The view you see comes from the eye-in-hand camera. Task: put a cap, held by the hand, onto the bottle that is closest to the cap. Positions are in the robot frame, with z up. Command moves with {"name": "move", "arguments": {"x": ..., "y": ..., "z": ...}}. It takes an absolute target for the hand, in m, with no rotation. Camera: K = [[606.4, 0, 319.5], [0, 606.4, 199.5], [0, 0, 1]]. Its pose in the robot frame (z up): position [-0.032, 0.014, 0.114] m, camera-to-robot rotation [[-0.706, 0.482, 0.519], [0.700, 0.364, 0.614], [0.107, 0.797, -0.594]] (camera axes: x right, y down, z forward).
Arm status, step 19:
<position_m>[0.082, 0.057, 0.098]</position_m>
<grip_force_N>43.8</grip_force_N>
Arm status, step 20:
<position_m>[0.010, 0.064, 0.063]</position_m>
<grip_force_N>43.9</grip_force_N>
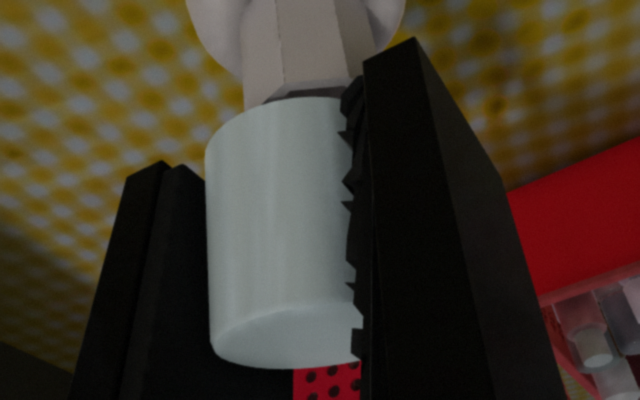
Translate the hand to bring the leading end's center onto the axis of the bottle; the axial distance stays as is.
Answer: {"name": "move", "arguments": {"x": 0.007, "y": 0.064, "z": 0.063}}

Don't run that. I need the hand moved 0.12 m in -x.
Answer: {"name": "move", "arguments": {"x": -0.110, "y": 0.064, "z": 0.063}}
